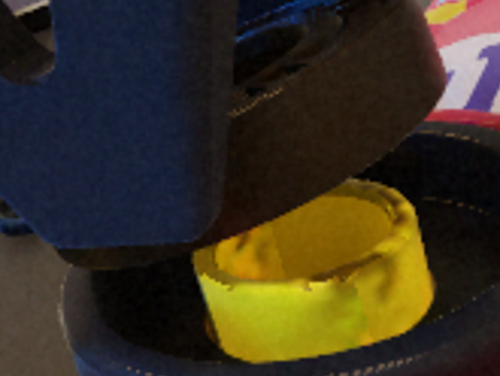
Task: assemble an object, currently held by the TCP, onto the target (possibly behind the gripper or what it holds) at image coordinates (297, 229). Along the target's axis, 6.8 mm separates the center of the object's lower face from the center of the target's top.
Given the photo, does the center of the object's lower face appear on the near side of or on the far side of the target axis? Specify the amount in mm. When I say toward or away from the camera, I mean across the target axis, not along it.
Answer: 4 mm to the far side
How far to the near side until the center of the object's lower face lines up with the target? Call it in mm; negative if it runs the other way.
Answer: 4
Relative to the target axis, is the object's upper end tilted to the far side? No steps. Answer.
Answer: yes
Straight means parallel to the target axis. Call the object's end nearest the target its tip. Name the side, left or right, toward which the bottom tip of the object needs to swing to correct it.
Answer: left
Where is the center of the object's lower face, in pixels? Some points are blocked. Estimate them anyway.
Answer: (237, 157)
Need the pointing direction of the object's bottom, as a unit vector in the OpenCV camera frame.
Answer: [0.48, 0.85, 0.20]
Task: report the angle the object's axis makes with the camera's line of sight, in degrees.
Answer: 74
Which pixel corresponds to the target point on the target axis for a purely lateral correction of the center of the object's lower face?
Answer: (279, 163)
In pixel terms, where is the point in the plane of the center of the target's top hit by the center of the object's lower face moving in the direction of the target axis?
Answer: (255, 219)
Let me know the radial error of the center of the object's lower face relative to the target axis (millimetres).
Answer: 5
